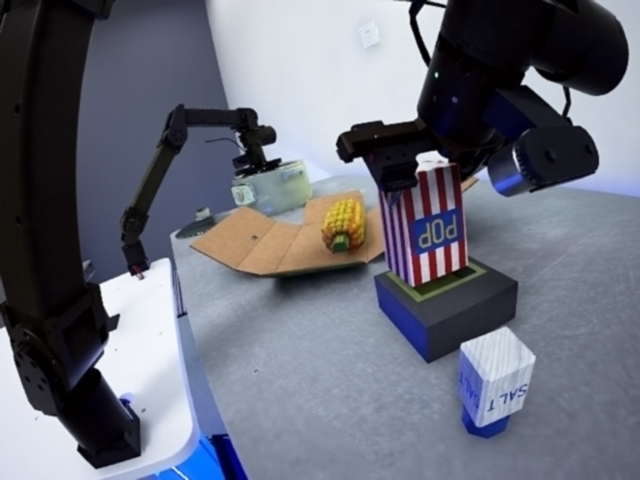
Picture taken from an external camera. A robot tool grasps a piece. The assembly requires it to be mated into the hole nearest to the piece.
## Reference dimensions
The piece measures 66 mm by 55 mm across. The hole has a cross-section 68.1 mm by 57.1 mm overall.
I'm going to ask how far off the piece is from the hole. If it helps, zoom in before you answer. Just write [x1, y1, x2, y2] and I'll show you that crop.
[290, 100, 520, 330]
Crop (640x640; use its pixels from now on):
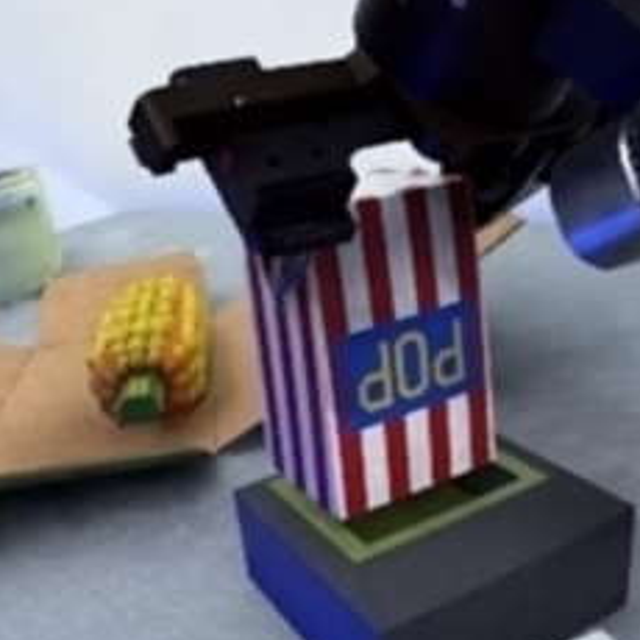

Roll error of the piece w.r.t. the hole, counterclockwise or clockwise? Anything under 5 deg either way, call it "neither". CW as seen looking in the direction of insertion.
neither

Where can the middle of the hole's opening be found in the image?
(404, 481)

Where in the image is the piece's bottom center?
(379, 462)

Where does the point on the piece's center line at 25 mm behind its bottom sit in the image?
(374, 399)

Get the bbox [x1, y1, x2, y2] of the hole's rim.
[291, 429, 522, 545]

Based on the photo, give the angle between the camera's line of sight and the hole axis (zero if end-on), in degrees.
61 deg

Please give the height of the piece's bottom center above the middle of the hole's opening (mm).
9.9 mm

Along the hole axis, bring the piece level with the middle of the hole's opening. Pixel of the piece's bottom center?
(381, 485)

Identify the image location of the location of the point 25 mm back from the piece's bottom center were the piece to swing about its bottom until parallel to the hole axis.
(373, 399)

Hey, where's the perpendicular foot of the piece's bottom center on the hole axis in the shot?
(403, 457)
